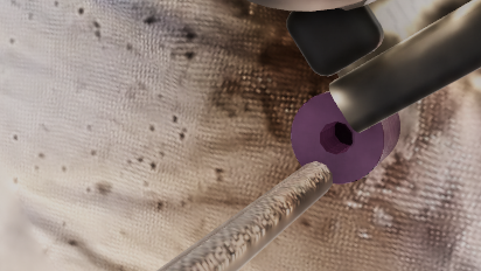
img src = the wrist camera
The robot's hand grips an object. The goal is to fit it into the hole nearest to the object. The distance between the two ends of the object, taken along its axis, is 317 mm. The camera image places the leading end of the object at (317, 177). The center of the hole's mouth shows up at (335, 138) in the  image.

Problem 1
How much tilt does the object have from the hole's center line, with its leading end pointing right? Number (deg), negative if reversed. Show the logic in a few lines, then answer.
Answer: Leading end at (317, 177)
50 mm back along its center line: (270, 214)
If it were straight, that would be at (275, 207)
The difference has a component of 5.3 px left
At about 3.3 px/mm, that's 5.3 / 3.3 = 1.6 mm
Its tail end leans asin(1.6 / 50) = 2° that way, so its leading end points right
Final answer: 2
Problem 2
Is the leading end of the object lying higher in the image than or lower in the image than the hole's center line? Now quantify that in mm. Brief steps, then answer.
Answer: Leading end at (317, 177), hole at (335, 138)
Gap along the axis ≈ 25.4 mm
Pushed straight in, it lands at (333, 165)
Its miss has a component of 27.4 px down in the image
Scale that way ≈ 2.58 px/mm
Offset = 27.4 / 2.58 = 10.6 mm
Final answer: 10.6 mm lower
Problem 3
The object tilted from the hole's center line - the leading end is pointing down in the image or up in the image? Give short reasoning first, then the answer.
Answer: Leading end at (317, 177)
50 mm back along its center line: (270, 214)
If it were straight, that would be at (275, 207)
The difference has a component of 8.3 px down in the image
At about 3.34 px/mm, that's 8.3 / 3.34 = 2.5 mm
Its tail end leans asin(2.5 / 50) = 3° that way, so its leading end points up in the image
Final answer: up
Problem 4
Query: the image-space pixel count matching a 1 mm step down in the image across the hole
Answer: 2.6
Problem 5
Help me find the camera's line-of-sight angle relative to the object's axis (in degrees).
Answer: 21
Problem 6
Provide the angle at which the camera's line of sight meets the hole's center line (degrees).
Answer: 15
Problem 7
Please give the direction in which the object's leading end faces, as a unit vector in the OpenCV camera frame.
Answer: [0.47, -0.13, 0.87]
